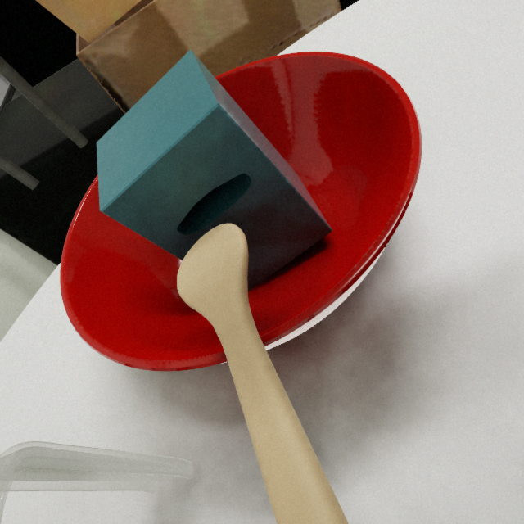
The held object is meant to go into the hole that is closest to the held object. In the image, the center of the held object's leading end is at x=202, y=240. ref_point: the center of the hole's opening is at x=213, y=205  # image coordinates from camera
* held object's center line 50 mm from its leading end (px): x=238, y=335
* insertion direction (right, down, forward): [-0.30, -0.70, 0.65]
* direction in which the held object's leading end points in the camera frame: [-0.31, -0.53, 0.79]
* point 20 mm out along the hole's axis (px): x=226, y=241
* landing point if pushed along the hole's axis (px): x=196, y=221
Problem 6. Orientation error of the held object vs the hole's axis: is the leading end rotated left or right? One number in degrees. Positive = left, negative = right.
+3
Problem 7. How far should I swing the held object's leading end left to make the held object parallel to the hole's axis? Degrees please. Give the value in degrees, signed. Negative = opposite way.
-3
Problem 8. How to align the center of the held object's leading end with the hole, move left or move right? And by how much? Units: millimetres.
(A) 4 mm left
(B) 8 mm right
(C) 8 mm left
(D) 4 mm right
B
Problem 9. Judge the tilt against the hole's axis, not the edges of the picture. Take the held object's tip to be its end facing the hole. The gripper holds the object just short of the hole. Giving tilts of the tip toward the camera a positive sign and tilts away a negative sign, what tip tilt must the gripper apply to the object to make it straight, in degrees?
+12°
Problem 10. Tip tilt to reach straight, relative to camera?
12° toward the camera.
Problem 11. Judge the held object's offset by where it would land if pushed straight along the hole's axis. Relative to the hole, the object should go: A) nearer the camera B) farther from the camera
A
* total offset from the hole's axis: 9 mm
